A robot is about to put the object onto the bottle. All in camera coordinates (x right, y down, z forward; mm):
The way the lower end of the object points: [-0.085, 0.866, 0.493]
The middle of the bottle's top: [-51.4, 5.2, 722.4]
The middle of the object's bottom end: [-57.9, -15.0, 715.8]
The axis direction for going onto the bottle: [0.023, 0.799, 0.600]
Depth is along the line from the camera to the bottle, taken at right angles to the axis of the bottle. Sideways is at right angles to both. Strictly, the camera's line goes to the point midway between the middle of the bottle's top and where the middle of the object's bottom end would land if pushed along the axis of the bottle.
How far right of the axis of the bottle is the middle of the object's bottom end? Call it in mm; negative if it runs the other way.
-5.3
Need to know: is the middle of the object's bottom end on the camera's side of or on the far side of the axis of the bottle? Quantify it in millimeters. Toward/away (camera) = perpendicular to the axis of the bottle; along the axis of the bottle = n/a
7.5 mm to the far side
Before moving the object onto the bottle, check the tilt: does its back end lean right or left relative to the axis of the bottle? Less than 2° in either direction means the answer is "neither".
Right
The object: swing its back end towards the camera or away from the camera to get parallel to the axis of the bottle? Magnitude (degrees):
6.5° towards
